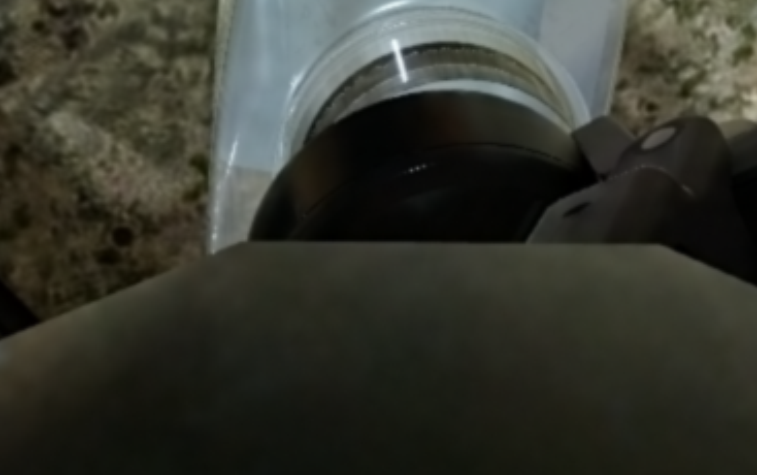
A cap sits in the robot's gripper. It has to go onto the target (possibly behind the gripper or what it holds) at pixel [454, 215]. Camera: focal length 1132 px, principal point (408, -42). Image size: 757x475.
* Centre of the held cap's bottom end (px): (430, 255)
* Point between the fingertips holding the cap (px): (445, 276)
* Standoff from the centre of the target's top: 10.7 mm
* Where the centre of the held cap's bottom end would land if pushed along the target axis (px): (419, 219)
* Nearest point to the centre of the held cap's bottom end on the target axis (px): (467, 250)
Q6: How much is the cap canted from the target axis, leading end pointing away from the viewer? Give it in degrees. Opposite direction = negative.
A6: -4
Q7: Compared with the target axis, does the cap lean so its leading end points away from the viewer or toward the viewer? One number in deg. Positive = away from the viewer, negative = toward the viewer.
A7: -4
